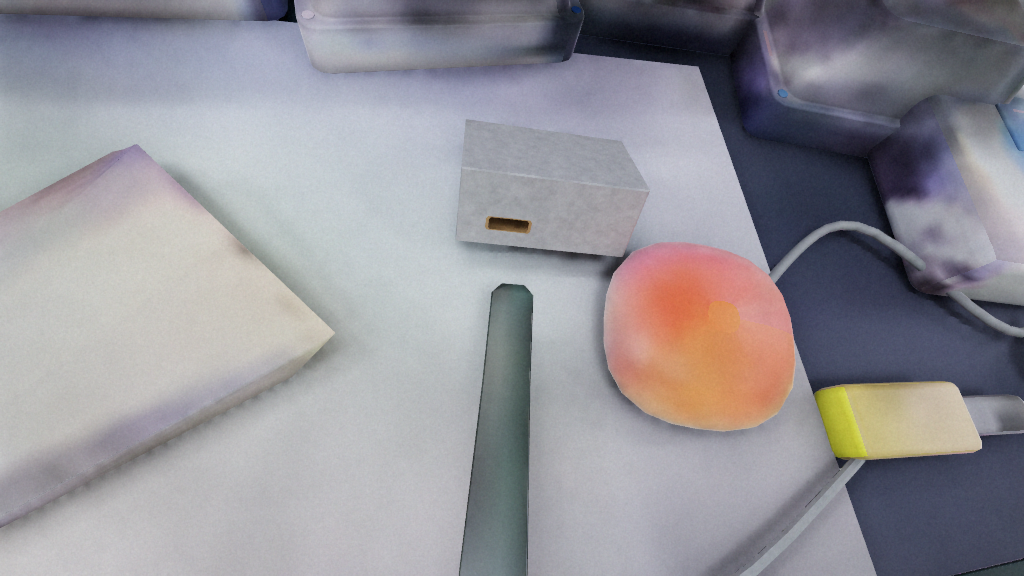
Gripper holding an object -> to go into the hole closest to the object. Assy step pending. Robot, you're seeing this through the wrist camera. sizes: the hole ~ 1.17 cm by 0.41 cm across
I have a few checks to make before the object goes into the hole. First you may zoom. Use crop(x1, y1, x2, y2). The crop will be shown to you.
crop(380, 160, 650, 430)
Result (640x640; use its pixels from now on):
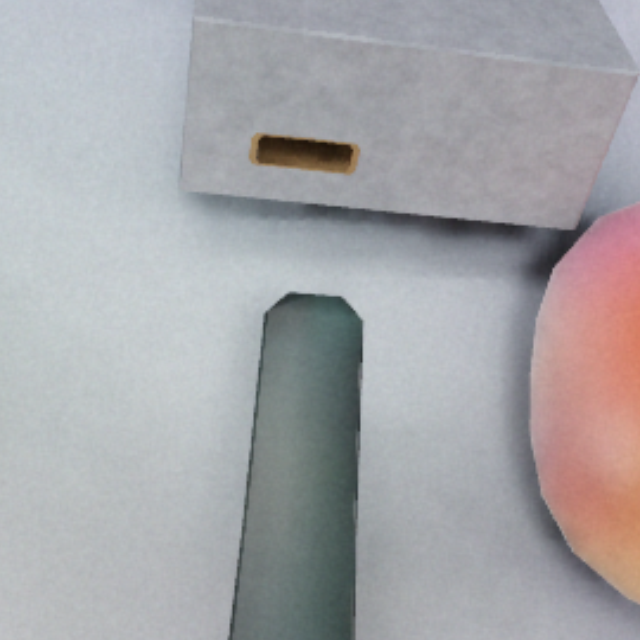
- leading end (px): [315, 300]
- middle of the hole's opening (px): [304, 153]
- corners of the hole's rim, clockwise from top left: [259, 134], [354, 145], [348, 172], [255, 162]
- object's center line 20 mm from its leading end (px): [303, 476]
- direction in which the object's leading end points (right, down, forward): [0.06, -0.80, 0.59]
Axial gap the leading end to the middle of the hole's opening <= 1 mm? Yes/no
no
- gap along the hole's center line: 27 mm
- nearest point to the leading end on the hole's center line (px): [315, 301]
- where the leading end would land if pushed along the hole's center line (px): [304, 152]
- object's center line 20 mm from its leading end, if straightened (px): [326, 450]
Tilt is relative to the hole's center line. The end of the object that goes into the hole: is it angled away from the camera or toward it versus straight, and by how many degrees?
Toward the camera, 12°
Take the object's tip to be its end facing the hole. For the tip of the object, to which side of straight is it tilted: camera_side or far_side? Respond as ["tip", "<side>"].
["tip", "camera_side"]
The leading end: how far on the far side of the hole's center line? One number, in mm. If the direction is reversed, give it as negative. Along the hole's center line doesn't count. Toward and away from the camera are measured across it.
0
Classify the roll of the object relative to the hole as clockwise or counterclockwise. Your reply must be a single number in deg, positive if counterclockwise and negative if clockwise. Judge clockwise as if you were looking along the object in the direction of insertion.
5
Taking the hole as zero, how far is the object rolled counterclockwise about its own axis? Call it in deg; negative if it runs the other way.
5
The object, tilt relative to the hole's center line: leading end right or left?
right
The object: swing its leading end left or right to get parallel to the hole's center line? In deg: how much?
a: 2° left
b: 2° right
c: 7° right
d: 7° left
d
